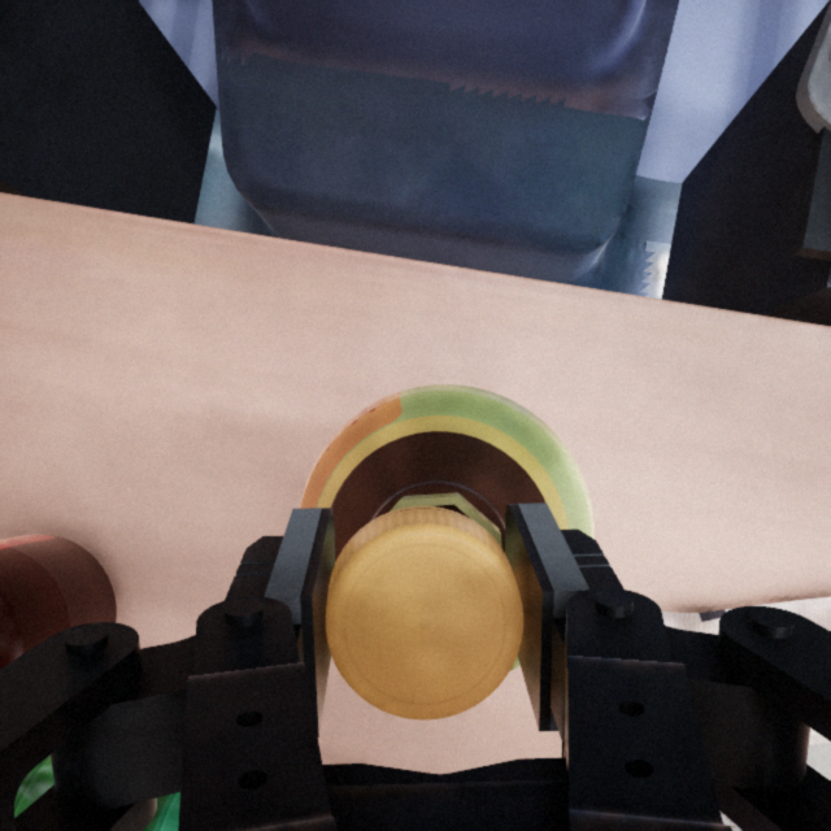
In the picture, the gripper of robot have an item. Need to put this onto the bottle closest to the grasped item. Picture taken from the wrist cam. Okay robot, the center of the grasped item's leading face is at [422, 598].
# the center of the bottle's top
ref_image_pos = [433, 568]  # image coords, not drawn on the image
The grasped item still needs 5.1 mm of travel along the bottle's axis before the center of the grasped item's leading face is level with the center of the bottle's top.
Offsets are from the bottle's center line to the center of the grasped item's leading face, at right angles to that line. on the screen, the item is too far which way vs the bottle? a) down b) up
a
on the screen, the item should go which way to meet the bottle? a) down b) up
b
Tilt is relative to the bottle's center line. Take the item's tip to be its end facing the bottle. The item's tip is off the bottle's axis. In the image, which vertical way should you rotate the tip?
Down
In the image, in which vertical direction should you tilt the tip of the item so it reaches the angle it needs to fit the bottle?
Down
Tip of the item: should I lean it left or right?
Right.
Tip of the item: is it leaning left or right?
Left.
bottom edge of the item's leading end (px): [422, 691]
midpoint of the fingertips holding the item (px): [421, 571]
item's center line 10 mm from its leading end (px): [424, 613]
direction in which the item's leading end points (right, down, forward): [-0.02, -0.04, 1.00]
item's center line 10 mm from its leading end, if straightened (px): [418, 608]
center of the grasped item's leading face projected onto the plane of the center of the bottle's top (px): [423, 593]
